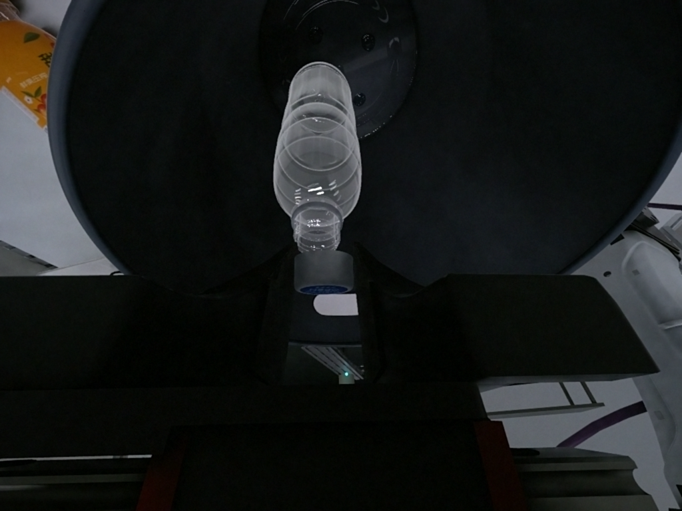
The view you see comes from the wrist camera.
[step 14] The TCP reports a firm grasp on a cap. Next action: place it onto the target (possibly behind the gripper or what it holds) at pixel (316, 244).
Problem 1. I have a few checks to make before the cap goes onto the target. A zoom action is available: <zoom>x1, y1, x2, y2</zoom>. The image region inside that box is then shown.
<zoom>260, 210, 370, 320</zoom>
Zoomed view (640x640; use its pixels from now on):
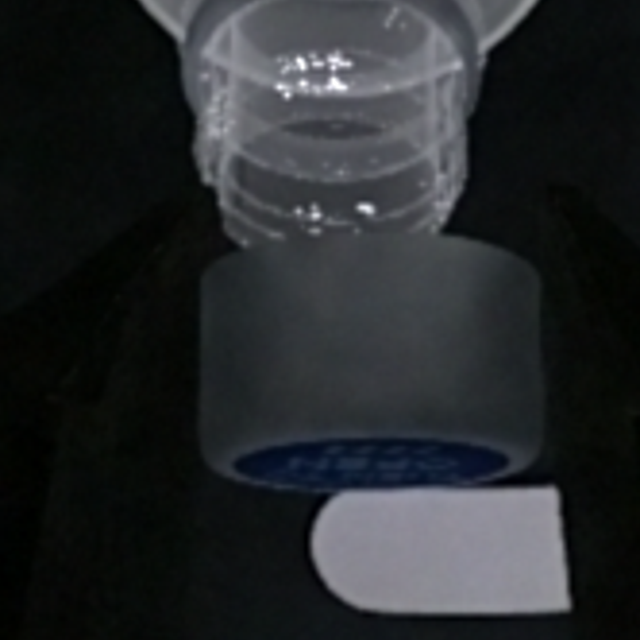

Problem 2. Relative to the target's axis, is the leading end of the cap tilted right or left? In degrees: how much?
0°

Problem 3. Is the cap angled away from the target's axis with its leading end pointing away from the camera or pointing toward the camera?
Toward

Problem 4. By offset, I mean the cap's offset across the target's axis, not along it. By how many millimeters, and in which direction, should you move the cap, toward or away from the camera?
4 mm away from the camera
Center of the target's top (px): (330, 197)
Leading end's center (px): (371, 286)
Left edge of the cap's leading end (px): (199, 287)
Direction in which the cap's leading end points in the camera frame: [-0.03, -0.95, 0.31]
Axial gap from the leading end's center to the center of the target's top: 14 mm
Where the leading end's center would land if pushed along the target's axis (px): (370, 173)
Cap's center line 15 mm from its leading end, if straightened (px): (372, 427)
